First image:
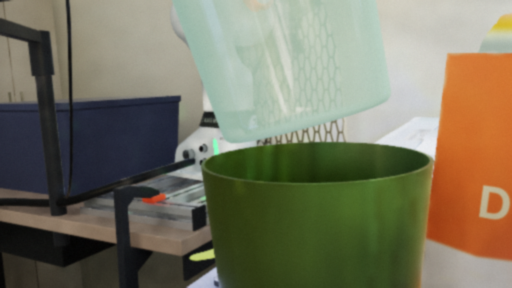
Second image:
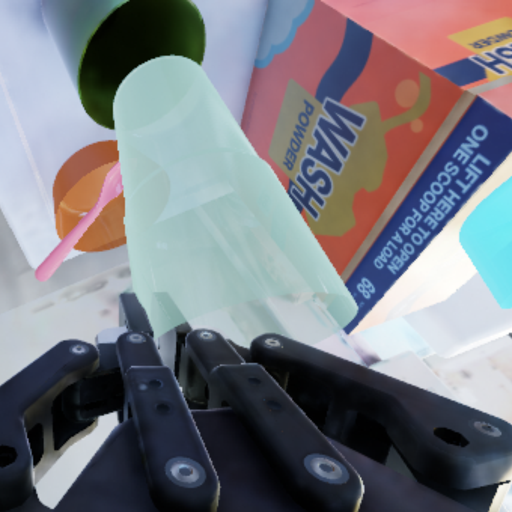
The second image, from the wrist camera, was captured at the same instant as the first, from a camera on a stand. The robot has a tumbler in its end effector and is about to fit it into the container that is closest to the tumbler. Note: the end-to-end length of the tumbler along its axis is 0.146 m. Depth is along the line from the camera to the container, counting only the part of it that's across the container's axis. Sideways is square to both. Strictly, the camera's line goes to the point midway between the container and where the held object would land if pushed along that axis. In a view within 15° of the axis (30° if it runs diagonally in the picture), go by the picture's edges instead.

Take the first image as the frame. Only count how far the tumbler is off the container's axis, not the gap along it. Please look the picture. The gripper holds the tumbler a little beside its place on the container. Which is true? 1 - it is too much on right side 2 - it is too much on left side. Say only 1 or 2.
2

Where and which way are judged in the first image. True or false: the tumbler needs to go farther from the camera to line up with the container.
True

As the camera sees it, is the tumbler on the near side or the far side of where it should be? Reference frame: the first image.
the near side

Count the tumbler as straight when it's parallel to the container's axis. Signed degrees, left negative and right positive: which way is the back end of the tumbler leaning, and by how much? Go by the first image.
-13°

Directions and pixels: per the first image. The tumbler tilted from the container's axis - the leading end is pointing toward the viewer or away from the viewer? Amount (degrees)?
Toward, 2°

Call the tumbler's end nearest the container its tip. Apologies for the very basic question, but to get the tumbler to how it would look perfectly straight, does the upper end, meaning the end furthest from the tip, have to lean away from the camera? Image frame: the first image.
No
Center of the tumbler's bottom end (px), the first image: (307, 122)
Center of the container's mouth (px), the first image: (313, 158)
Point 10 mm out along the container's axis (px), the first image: (312, 129)
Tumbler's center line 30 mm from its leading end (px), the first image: (281, 28)
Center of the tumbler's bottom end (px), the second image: (158, 99)
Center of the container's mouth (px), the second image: (142, 68)
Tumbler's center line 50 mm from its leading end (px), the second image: (181, 162)
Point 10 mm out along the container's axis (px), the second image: (150, 77)
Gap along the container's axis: 14 mm
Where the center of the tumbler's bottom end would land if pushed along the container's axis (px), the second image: (148, 86)
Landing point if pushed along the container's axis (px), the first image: (308, 165)
